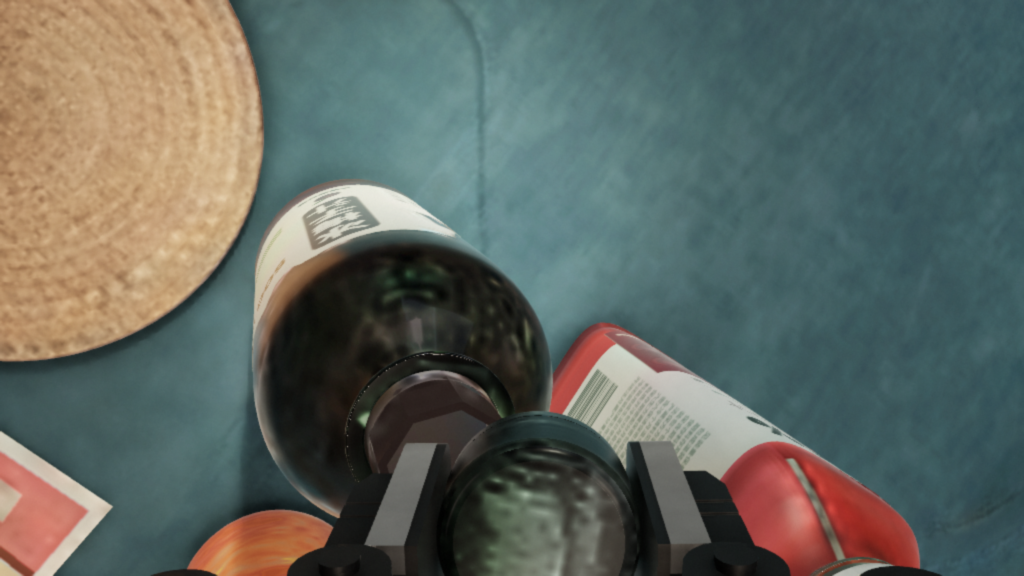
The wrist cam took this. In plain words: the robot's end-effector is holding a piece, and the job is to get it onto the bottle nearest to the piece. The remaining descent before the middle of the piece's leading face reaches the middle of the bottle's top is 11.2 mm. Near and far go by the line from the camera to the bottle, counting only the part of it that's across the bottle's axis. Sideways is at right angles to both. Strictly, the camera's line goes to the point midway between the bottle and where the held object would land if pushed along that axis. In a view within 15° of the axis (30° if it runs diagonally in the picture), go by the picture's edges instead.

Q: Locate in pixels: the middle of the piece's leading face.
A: x=538, y=500

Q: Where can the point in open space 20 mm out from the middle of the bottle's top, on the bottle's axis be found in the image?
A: x=475, y=521

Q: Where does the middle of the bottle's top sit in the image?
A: x=450, y=470

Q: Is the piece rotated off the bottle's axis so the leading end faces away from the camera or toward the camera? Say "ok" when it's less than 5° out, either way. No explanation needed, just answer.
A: Away

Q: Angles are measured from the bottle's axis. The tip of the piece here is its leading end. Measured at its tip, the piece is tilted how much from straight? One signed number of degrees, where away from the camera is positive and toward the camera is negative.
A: +12°

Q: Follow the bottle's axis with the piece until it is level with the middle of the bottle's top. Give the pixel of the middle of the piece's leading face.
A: x=520, y=473

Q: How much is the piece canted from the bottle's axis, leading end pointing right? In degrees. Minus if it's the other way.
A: 11

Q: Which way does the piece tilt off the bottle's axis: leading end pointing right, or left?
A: Right

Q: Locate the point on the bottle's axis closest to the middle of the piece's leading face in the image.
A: x=463, y=497

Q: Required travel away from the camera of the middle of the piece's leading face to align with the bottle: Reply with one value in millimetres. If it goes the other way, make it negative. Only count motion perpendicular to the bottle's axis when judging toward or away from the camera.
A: -7.2

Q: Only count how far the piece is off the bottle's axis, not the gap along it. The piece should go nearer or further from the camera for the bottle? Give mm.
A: Nearer, 7.2 mm.

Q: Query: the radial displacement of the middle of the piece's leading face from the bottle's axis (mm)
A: 12.2 mm
